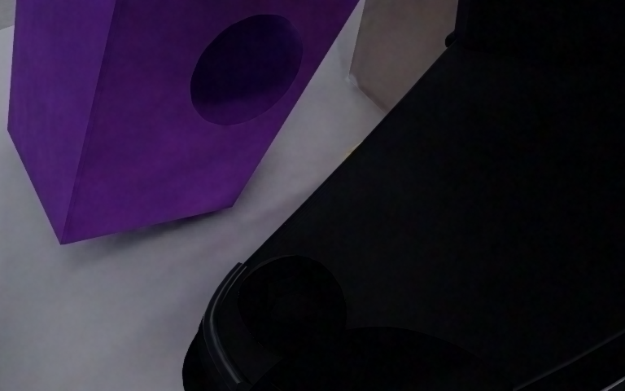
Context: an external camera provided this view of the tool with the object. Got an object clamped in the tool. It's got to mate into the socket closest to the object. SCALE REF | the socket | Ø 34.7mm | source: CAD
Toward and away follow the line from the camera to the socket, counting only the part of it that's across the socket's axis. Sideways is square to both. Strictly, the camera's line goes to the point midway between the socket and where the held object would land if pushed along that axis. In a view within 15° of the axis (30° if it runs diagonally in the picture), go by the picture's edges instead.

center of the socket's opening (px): (250, 76)
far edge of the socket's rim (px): (276, 102)
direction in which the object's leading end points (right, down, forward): [-0.67, -0.51, 0.53]
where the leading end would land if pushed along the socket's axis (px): (281, 80)

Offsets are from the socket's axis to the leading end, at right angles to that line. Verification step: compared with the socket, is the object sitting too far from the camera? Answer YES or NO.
YES

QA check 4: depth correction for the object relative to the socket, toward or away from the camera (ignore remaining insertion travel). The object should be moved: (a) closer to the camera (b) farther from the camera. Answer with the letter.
a

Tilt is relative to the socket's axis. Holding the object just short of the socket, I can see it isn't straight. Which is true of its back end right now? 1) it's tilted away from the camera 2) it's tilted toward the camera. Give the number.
2

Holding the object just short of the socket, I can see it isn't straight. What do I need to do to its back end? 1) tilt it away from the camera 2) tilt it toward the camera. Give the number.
1

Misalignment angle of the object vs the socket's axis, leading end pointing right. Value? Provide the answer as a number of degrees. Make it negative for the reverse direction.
-13
